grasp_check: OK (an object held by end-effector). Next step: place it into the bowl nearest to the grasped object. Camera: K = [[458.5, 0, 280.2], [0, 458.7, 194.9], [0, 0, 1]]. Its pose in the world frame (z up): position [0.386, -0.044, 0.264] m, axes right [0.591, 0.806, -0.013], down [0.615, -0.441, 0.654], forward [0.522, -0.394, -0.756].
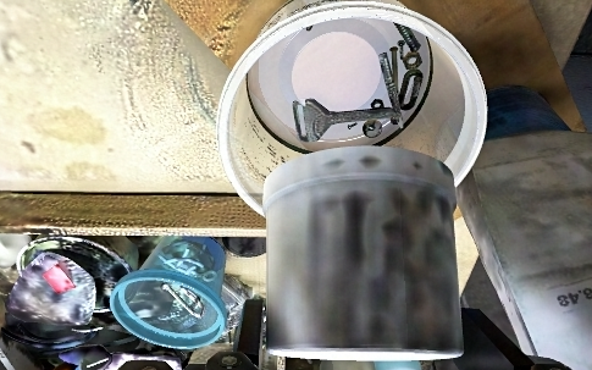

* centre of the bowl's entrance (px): (347, 143)
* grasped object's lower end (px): (355, 190)
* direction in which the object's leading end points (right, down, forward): [0.02, -0.92, 0.38]
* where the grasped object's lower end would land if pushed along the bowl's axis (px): (347, 143)
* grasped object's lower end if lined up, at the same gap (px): (355, 191)
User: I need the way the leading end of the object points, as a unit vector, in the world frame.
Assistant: [-0.35, 0.27, -0.89]
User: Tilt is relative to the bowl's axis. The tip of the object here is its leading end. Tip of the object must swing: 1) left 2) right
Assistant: 1
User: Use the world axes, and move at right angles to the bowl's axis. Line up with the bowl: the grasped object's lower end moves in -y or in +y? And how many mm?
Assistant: 0 mm
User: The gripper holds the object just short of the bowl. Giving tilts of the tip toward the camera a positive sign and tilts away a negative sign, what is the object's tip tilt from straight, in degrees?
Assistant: +26°
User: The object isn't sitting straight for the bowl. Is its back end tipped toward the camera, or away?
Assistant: Away
